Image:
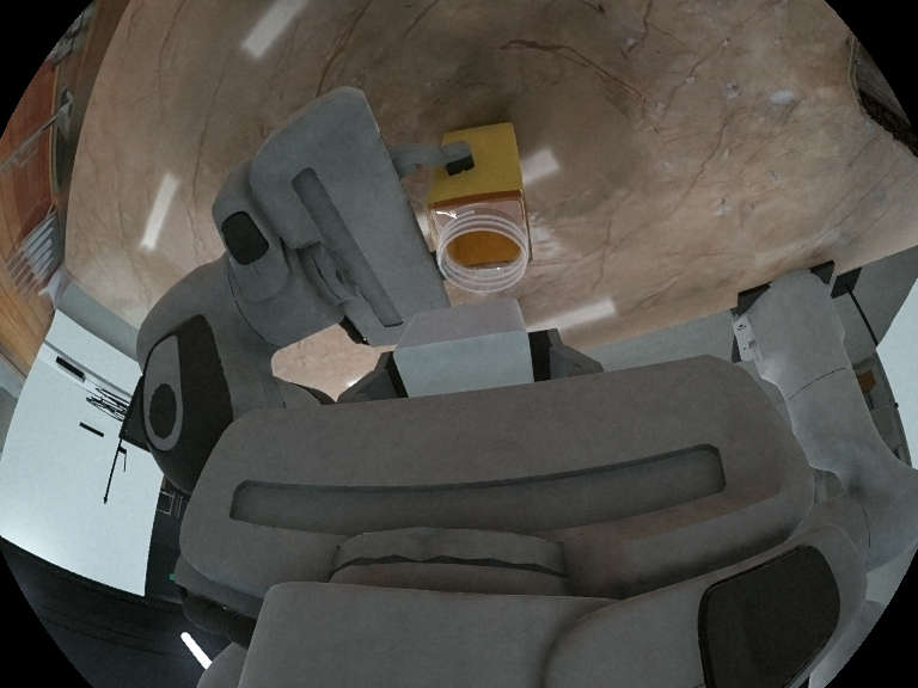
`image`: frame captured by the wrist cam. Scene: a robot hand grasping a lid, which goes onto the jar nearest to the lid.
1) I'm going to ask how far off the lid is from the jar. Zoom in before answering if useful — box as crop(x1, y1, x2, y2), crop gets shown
crop(310, 150, 610, 450)
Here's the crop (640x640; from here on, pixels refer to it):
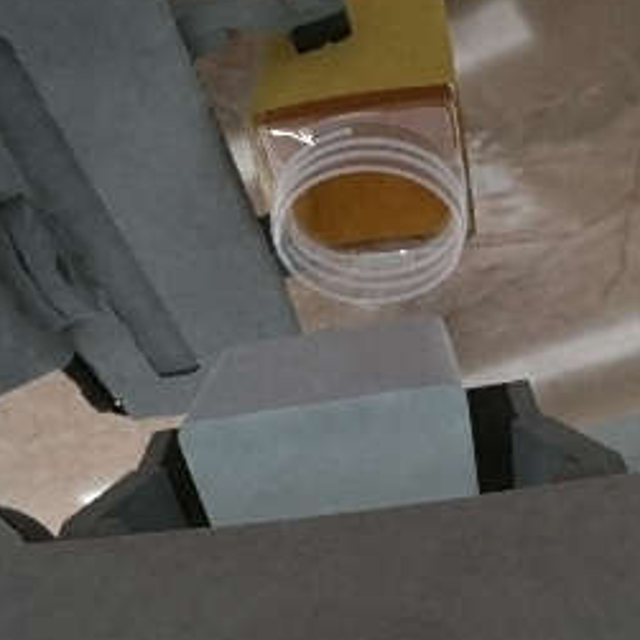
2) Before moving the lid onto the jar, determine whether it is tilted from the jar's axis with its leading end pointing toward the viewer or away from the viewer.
Away
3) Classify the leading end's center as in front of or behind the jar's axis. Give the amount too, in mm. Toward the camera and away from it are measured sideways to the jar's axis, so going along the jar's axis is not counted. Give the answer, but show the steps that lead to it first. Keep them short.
Leading end at (350, 425), jar at (369, 242)
Gap along the axis ≈ 42.5 mm
Pushed straight on, it lands at (356, 292)
Its miss has a component of 50.7 px away from the viewer
Scale that way ≈ 2.66 px/mm
Offset = 50.7 / 2.66 = 19.1 mm
Final answer: Behind, 19.1 mm
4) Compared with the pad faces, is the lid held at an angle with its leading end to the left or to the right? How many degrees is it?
Right, 1°
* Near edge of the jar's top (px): (372, 166)
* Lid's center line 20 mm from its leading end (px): (346, 476)
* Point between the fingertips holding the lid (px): (342, 428)
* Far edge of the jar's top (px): (366, 305)
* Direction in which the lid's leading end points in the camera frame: [0.08, -0.53, 0.84]
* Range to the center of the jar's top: 18.7 cm
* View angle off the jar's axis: 44°
